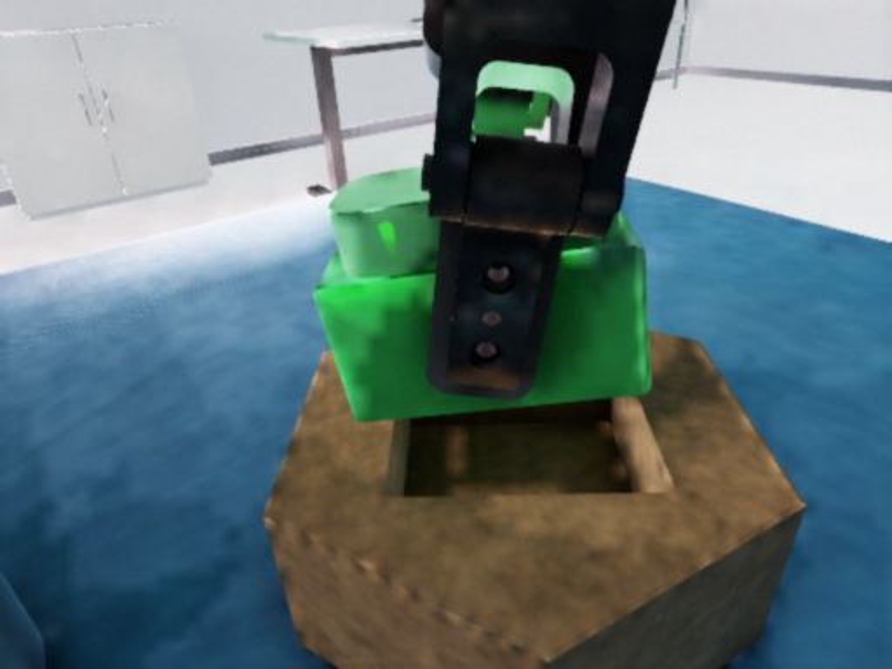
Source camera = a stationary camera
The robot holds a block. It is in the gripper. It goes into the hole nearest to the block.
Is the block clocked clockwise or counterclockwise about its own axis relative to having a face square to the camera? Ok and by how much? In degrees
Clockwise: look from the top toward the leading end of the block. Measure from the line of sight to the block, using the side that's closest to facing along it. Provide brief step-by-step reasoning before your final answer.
Across its leading end, its midline runs from [375, 352] to [626, 322]
Square to the camera, that would run from [373, 358] to [623, 317]
So it's rolled about 5° clockwise
Answer: Clockwise, 5°

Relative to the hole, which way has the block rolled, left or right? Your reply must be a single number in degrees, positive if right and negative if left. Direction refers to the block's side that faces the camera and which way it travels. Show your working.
Across its leading end, its midline runs from [375, 352] to [626, 322]
Matched to the hole, that would run from [374, 355] to [625, 319]
So it's rolled about 3° left
Answer: -3

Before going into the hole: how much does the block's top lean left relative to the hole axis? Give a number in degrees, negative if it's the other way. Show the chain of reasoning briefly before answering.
Leading end at [496, 338]
10 mm back along its center line: [491, 305]
If it were straight, that would be at [496, 304]
The difference has a component of 5.1 px left
At about 3.88 px/mm, that's 5.1 / 3.88 = 1.3 mm
Its top leans asin(1.3 / 10) = 7° that way, so its leading end points right
Answer: +7

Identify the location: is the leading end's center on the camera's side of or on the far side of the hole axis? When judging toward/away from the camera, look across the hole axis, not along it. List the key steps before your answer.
Leading end at [496, 338], hole at [517, 411]
Gap along the axis ≈ 21.6 mm
Pushed straight in, it lands at [497, 403]
Its miss has a component of 8.3 px away from the camera
Scale that way ≈ 2.17 px/mm
Offset = 8.3 / 2.17 = 3.8 mm
Answer: Far side

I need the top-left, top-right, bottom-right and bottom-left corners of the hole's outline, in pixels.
[403, 355], [617, 348], [677, 491], [381, 497]
